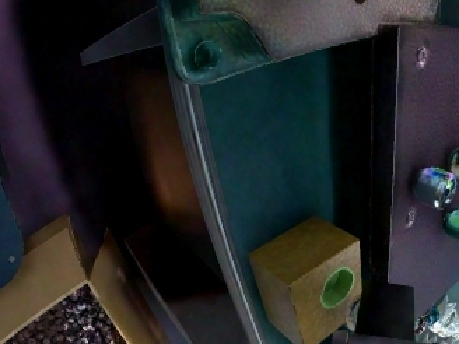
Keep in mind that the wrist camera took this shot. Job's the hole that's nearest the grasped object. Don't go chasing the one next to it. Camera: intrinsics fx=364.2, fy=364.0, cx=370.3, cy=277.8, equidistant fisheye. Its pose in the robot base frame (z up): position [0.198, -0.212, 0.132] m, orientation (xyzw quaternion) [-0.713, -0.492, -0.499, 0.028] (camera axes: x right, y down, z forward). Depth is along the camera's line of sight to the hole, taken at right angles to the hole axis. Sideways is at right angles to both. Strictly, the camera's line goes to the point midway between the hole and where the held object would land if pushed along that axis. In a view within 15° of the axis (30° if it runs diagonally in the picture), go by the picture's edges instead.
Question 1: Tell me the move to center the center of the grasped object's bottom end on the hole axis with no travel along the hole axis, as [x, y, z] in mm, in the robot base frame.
[-5.3, 1.0, 0.0]
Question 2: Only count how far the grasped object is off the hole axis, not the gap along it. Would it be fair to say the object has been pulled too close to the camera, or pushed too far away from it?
pushed
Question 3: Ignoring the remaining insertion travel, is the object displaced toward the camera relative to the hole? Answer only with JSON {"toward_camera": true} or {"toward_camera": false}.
{"toward_camera": false}
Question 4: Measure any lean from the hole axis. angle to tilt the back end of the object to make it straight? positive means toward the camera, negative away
+4°
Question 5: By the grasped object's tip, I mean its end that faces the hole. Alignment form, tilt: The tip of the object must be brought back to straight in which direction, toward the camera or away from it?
The tip must be brought back 4° away from the camera.
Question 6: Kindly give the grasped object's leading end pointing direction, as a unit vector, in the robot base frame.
[-0.04, -0.06, -1.00]
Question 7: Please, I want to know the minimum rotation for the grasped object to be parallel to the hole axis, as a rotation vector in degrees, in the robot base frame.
[4, -2, 0]
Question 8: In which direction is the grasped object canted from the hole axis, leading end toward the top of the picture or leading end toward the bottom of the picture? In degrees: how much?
down, 2°
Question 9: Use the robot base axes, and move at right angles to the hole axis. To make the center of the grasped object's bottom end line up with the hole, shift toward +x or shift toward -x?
-x
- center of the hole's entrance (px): (338, 288)
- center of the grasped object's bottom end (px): (352, 306)
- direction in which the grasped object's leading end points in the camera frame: [-0.78, -0.45, 0.44]
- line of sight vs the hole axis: 57°
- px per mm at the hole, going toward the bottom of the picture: 2.0
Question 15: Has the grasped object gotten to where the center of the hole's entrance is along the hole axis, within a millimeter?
no
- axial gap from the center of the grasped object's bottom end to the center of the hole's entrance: 10.2 mm
